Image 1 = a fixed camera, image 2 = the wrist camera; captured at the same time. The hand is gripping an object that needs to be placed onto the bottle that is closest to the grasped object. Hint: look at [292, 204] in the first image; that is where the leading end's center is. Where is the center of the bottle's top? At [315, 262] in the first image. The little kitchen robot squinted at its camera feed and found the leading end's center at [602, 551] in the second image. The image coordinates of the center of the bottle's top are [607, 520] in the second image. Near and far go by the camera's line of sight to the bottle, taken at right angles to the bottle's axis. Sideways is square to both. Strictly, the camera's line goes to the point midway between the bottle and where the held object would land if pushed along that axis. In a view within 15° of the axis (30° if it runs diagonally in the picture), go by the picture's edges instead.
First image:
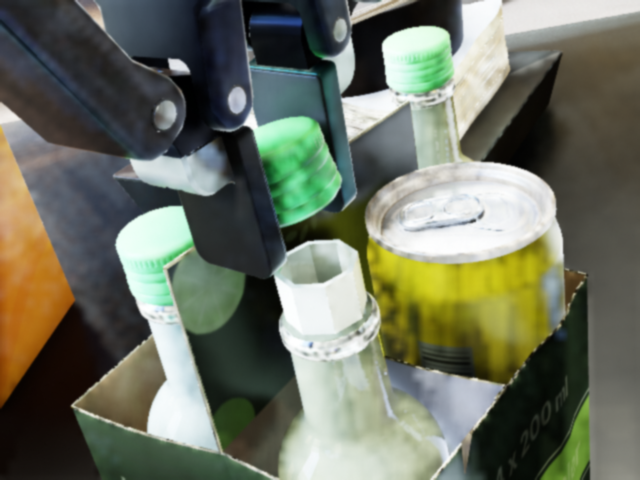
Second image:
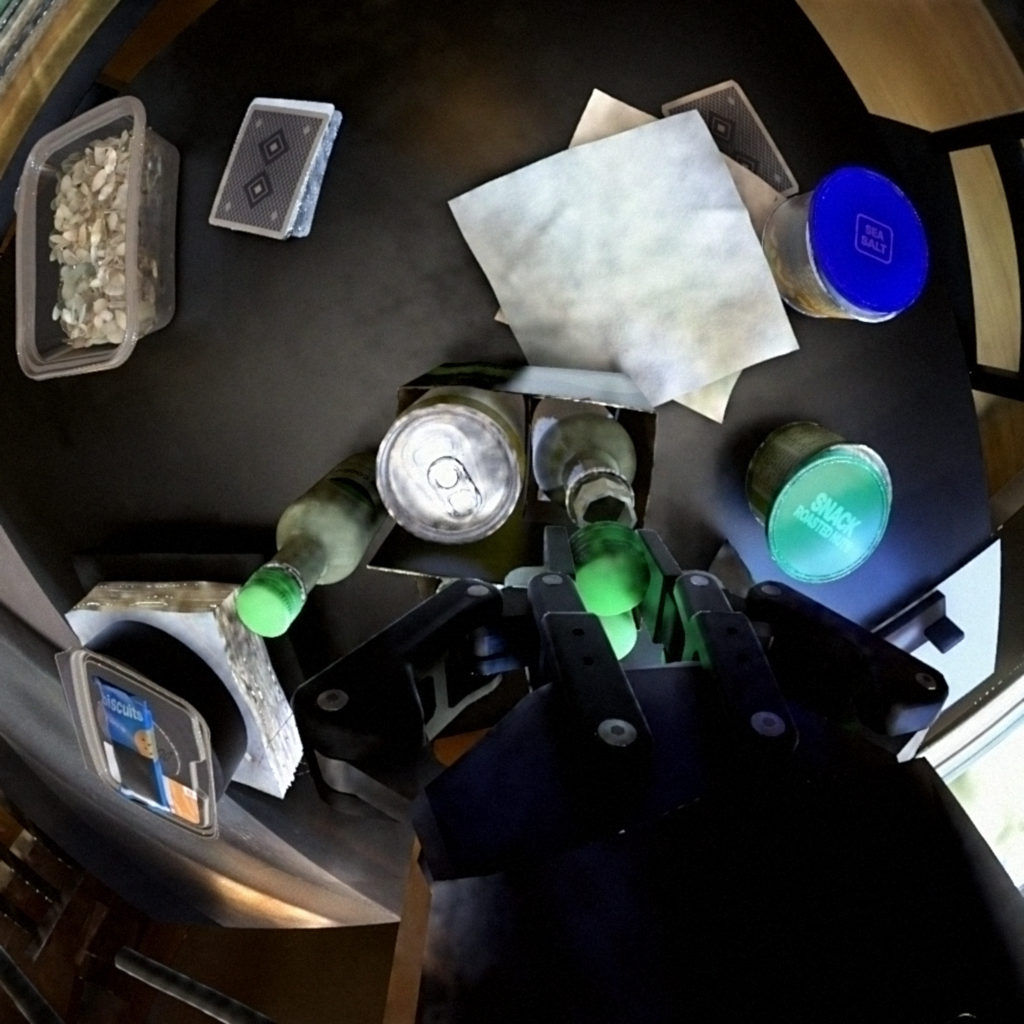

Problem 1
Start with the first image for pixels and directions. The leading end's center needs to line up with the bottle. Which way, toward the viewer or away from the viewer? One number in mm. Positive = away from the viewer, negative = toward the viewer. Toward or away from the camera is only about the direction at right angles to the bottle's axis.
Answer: -5.8

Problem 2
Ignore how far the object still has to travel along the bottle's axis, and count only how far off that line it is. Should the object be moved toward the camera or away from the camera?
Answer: toward the camera

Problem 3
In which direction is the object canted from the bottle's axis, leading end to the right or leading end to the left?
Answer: right

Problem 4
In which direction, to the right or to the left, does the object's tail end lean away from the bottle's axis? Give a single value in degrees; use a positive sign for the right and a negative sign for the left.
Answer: -9

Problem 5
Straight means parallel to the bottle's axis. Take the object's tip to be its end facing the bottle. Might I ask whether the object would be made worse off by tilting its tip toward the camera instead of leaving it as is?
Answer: Yes

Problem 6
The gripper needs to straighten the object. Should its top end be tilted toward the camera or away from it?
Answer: toward

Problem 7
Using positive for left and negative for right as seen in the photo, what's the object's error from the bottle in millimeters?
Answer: +2.0 mm

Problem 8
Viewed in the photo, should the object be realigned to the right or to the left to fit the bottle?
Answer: Right
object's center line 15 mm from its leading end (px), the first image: [268, 147]
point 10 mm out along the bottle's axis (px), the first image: [307, 227]
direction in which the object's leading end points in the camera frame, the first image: [0.35, 0.84, 0.41]
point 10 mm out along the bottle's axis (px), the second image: [611, 531]
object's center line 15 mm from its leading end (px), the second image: [608, 582]
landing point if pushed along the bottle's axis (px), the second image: [597, 534]
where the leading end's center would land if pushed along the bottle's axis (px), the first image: [304, 252]

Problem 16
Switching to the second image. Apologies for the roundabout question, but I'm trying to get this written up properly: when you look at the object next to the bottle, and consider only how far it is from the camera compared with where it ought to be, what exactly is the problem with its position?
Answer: It's too far from the camera

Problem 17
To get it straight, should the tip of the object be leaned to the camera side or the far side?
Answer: Lean it 11° to the far side.

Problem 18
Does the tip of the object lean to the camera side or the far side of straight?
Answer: It leans to the camera side, by 11°.
